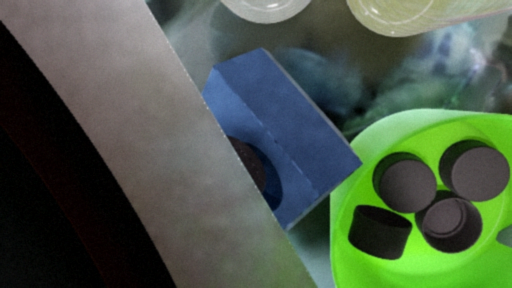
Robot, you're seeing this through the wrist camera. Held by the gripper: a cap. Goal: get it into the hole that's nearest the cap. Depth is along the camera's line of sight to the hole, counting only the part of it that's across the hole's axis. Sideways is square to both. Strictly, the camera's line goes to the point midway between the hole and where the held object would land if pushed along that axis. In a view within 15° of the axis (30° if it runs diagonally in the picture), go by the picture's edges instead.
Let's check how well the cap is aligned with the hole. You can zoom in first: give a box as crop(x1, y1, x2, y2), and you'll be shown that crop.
crop(170, 90, 360, 280)
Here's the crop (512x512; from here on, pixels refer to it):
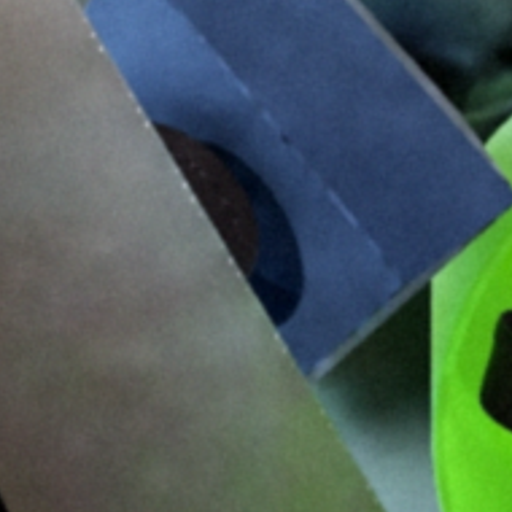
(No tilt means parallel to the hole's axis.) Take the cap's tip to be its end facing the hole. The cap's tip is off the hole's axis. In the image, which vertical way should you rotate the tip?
Down
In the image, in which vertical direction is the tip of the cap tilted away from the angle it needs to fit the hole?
Up
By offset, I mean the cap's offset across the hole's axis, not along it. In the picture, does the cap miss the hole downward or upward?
It misses upward in the picture.
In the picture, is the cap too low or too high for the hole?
It's too high in the picture.
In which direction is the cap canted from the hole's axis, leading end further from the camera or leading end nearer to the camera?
further
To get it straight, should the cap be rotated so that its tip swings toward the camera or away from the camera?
Toward the camera
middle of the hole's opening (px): [224, 235]
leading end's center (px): [169, 209]
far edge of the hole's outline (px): [176, 262]
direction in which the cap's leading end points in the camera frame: [0.50, -0.50, 0.71]
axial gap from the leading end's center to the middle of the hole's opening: 6.3 mm
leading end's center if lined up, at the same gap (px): [197, 253]
